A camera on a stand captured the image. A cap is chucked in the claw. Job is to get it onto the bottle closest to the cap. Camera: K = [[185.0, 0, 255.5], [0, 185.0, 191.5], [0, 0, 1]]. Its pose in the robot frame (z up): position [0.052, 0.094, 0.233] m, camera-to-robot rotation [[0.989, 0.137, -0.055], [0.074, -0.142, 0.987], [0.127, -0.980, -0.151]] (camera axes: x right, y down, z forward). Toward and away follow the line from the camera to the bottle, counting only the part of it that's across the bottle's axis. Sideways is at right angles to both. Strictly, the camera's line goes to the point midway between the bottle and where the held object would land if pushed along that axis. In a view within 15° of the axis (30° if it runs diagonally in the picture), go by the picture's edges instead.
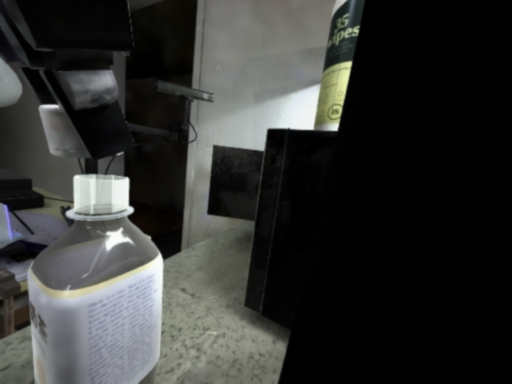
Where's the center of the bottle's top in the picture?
x=103, y=177
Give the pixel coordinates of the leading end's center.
x=90, y=151
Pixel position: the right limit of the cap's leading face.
x=124, y=152
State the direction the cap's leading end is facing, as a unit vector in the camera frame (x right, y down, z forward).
[-0.16, 0.92, 0.37]
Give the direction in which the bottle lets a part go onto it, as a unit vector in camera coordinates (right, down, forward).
[-0.13, 0.98, 0.15]
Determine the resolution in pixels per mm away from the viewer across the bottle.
0.2
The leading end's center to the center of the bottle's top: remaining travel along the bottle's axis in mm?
14 mm
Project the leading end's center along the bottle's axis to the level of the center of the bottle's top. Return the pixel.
x=90, y=176
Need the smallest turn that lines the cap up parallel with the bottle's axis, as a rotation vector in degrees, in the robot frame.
[-13, -3, 0]
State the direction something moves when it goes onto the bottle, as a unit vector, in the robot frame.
[0.00, 0.00, -1.00]
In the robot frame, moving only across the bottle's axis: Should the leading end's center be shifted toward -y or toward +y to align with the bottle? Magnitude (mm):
3 mm +y
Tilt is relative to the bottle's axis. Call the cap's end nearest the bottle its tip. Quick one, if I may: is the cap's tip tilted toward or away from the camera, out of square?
Away
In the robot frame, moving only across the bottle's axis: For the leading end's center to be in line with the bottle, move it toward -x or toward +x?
+x
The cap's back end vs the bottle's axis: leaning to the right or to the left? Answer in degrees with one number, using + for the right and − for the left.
-7
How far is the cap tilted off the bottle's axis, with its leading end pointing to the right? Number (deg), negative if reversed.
7
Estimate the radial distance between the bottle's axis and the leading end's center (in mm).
6
